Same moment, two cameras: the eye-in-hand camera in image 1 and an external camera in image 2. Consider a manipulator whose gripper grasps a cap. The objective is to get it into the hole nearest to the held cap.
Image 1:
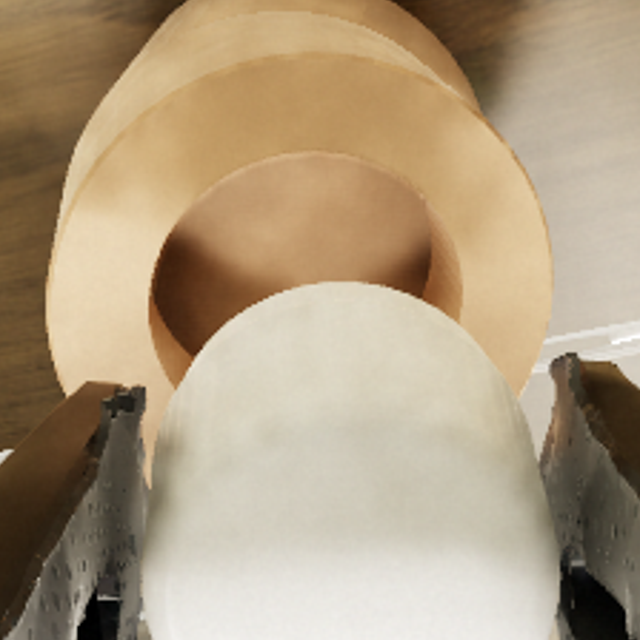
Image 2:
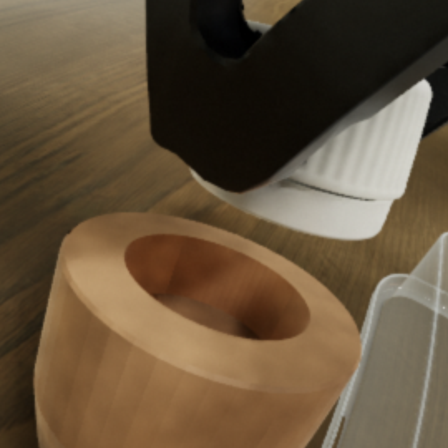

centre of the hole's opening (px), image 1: (308, 303)
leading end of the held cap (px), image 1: (341, 436)
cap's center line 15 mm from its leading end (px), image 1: (348, 543)
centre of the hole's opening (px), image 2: (220, 279)
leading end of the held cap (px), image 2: (286, 190)
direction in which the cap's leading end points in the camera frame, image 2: [-0.19, 0.85, 0.48]
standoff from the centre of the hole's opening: 17.6 mm
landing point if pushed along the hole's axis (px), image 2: (243, 295)
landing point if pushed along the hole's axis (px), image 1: (311, 347)
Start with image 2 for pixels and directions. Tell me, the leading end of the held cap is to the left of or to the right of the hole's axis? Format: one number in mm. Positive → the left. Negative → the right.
-4.3
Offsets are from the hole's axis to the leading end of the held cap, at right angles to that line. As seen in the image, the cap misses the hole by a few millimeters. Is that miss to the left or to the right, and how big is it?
To the right, 4.3 mm
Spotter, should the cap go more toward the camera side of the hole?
No
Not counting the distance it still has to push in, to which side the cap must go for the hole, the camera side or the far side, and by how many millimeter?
To the far side, 1.9 mm.
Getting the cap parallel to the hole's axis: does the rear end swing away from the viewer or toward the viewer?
away
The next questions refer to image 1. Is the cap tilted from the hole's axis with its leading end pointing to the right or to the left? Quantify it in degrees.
right, 7.2°
